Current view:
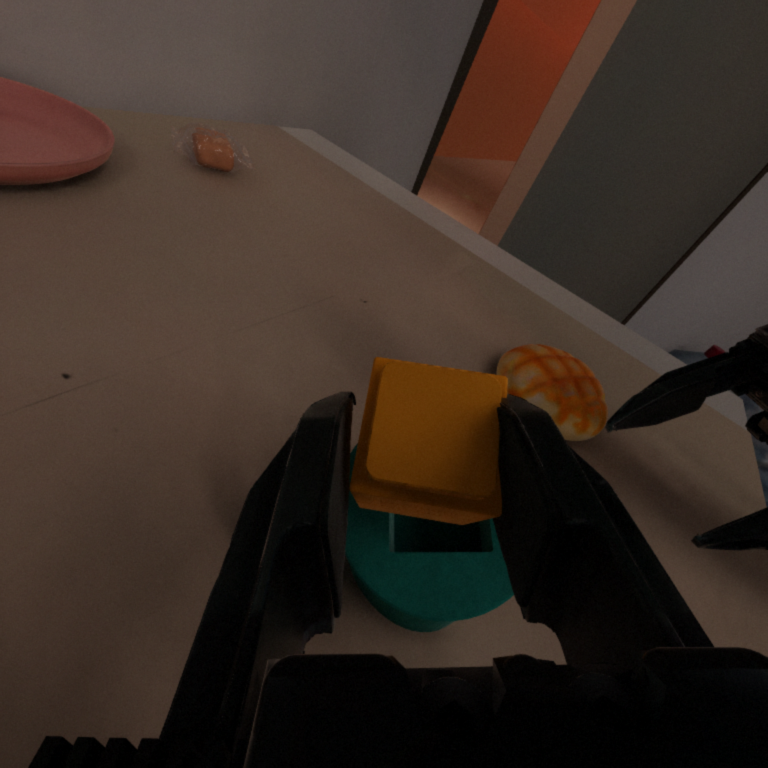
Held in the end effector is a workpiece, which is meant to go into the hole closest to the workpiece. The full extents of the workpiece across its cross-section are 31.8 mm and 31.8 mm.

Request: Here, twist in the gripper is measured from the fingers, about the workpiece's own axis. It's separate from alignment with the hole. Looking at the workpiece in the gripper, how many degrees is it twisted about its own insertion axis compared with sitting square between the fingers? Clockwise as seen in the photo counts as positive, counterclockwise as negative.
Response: 9°
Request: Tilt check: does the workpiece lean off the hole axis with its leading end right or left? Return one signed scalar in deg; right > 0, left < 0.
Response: -6
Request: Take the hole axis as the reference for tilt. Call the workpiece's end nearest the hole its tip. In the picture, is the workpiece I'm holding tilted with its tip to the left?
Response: Yes
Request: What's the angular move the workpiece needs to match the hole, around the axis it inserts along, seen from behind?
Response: 9 degrees counterclockwise
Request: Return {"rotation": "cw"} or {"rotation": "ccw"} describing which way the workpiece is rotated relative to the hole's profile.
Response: {"rotation": "cw"}
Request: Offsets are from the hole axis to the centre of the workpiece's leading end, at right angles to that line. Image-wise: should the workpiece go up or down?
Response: Down
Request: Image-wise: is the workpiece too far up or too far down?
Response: Too far up
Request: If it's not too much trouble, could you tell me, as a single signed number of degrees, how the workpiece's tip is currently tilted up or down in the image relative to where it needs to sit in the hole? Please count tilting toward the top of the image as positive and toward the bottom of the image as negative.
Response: +7°
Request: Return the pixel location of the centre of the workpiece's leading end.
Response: (417, 463)
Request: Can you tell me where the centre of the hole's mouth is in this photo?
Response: (437, 499)
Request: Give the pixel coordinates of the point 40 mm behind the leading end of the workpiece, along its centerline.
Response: (434, 427)
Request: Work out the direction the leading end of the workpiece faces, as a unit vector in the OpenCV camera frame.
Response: [-0.01, 0.38, 0.93]
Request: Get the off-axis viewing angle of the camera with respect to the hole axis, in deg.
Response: 13 degrees
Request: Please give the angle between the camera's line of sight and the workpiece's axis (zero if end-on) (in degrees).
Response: 12 degrees
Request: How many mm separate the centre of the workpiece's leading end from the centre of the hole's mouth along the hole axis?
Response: Hard to tell when looking along the axis: probably 11 to 26 mm. A look from the side would help.
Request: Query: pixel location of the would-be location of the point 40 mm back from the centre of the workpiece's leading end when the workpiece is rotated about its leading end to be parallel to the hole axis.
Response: (415, 407)
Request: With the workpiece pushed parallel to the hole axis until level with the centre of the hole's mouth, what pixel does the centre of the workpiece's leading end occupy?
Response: (418, 479)
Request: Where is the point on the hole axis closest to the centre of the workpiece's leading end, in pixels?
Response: (439, 485)
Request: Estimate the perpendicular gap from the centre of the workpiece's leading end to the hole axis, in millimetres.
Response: 9.4 mm
